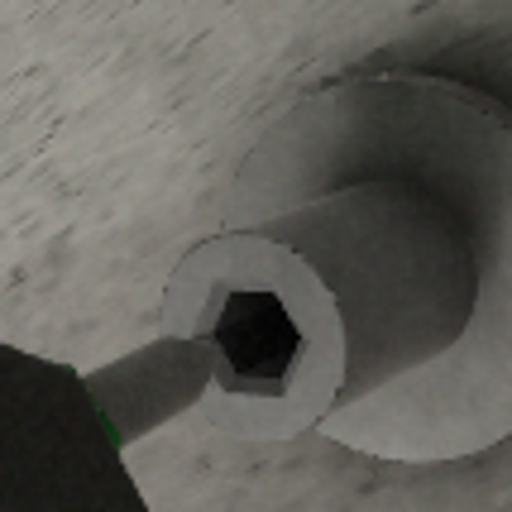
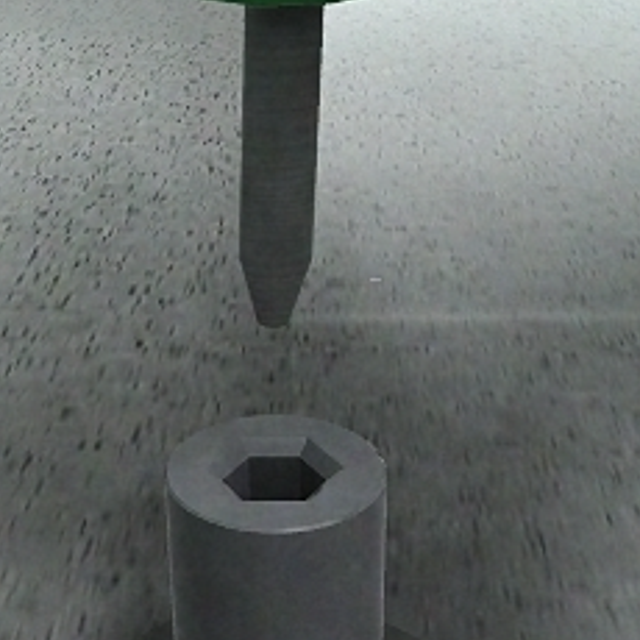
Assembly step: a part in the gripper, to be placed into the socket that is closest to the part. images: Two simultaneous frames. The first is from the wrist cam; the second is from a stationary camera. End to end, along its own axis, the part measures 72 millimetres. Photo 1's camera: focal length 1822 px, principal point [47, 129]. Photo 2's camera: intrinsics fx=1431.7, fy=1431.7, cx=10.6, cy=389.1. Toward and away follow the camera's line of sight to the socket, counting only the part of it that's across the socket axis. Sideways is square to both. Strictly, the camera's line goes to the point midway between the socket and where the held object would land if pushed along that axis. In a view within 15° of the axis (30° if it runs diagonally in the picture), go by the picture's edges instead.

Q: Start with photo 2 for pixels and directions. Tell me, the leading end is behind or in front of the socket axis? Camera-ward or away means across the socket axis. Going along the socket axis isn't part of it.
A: Behind

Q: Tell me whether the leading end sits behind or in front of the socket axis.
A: Behind

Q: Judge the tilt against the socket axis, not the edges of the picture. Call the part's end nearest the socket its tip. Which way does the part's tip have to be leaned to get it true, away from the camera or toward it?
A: Away

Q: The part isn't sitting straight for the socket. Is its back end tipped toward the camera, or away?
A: Away

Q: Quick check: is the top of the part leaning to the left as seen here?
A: No.

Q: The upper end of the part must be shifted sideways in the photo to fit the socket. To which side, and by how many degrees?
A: Left, 3°

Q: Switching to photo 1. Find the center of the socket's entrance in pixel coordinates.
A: [249, 337]

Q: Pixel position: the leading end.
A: [204, 355]

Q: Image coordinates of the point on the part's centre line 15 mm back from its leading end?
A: [131, 396]

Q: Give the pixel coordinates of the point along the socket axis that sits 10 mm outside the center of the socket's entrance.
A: [200, 360]

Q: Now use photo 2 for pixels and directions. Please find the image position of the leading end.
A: [273, 323]

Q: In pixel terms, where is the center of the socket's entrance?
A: [273, 468]

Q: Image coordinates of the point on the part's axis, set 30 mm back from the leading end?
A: [283, 12]

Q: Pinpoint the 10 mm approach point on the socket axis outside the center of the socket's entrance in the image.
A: [272, 380]

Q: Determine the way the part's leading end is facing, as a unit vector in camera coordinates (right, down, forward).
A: [0.05, 0.90, 0.42]

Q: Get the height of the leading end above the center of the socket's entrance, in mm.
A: 14.4 mm

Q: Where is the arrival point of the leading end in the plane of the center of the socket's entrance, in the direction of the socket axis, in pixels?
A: [275, 448]

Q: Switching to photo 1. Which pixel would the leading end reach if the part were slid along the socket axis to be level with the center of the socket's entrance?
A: [276, 322]

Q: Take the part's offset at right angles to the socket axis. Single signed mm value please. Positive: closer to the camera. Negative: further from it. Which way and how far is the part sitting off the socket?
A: 3.7

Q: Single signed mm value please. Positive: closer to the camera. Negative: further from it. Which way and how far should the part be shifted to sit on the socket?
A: -3.7
